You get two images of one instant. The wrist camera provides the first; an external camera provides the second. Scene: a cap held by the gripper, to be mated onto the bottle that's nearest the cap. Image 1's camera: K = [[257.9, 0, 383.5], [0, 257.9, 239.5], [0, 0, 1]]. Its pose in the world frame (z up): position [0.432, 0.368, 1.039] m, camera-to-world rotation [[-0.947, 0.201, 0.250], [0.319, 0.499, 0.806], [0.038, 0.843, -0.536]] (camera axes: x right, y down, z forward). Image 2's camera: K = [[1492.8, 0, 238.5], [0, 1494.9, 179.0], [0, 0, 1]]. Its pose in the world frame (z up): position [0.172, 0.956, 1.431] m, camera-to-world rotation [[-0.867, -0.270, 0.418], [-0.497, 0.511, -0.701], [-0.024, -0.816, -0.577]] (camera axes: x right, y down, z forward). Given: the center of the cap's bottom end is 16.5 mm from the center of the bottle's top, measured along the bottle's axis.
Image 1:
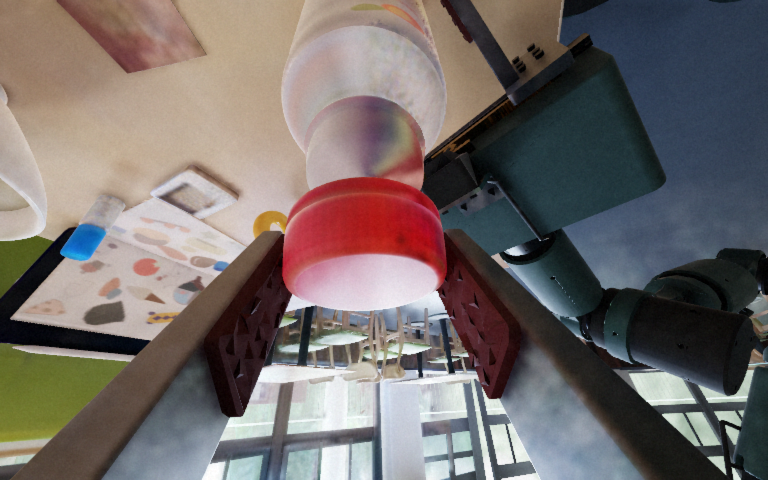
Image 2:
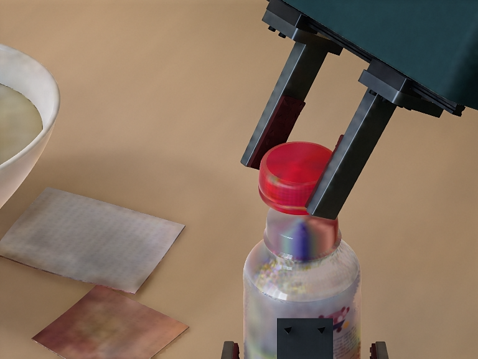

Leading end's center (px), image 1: (365, 230)
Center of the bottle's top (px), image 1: (365, 183)
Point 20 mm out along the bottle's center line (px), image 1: (365, 237)
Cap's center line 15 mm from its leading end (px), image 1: (366, 280)
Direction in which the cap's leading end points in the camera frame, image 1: [-0.06, -0.84, 0.53]
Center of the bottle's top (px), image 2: (302, 216)
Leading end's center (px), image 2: (299, 190)
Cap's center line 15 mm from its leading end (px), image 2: (300, 165)
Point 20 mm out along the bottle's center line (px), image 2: (302, 183)
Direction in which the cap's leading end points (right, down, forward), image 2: [0.01, 0.80, 0.59]
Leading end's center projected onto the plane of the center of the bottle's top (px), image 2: (299, 217)
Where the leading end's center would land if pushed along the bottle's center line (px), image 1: (365, 187)

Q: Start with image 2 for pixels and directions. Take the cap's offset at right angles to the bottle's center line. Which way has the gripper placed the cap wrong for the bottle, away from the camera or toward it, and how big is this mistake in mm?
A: Toward the camera, 0.9 mm.

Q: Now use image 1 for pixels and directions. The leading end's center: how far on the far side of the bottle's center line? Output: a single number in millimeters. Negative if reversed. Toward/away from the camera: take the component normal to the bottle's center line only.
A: 1.5

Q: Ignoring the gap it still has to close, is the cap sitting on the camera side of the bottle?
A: No
